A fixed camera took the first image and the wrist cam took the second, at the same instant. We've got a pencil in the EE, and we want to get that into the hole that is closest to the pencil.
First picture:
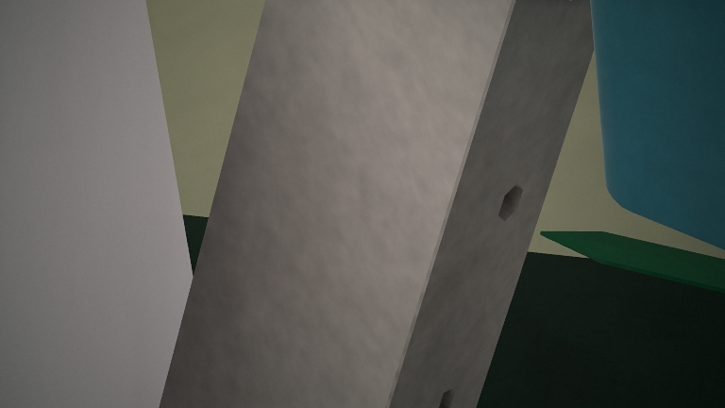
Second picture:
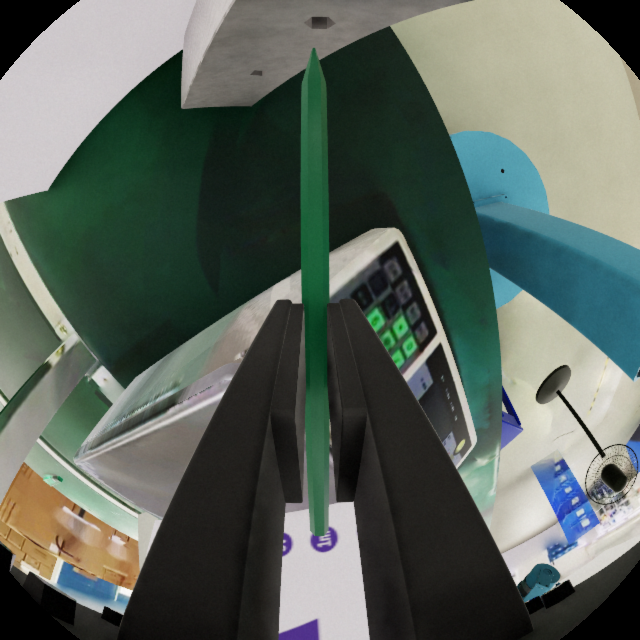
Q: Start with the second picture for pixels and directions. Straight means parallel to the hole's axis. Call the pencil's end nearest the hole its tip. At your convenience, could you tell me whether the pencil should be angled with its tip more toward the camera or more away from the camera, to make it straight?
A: Toward
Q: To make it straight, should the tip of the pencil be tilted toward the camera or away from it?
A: The tip should be tilted 19.2° toward the camera.
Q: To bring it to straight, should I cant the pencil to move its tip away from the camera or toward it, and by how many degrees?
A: Tip toward the camera, 19.2°
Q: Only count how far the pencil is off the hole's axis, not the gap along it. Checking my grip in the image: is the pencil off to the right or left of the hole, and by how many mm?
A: Left, 2.0 mm
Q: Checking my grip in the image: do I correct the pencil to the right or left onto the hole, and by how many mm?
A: Right, 2.0 mm
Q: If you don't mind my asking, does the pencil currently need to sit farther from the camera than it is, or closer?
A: closer
